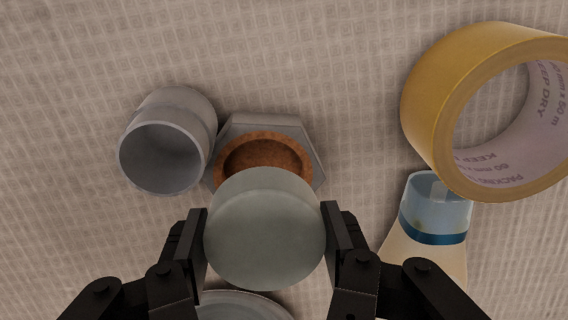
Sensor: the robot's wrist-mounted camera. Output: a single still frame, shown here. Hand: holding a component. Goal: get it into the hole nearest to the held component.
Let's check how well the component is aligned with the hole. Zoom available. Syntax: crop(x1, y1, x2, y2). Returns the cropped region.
crop(130, 0, 430, 300)
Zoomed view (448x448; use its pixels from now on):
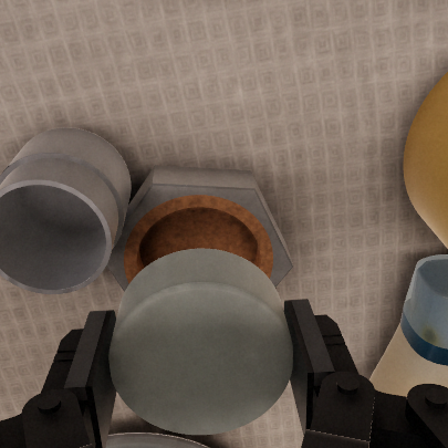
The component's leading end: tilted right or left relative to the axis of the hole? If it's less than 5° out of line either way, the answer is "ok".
ok
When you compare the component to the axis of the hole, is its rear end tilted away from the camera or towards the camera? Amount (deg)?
towards, 4°
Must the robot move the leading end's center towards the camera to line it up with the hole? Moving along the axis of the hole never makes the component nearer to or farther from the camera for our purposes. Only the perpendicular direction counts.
no
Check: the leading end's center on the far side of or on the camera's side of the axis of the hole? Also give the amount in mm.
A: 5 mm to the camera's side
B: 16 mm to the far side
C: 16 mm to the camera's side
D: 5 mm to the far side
C
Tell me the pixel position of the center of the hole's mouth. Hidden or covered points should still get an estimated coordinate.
(199, 263)
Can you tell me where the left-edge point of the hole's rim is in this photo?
(136, 265)
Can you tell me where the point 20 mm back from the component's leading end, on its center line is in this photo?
(202, 361)
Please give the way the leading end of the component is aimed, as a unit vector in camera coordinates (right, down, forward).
[-0.06, -0.41, 0.91]
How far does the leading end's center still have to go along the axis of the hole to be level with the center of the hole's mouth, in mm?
64 mm
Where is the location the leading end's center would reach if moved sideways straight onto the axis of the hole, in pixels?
(202, 363)
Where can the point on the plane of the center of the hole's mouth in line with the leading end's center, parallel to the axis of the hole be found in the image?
(198, 229)
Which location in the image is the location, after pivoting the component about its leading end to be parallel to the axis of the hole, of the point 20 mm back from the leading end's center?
(202, 364)
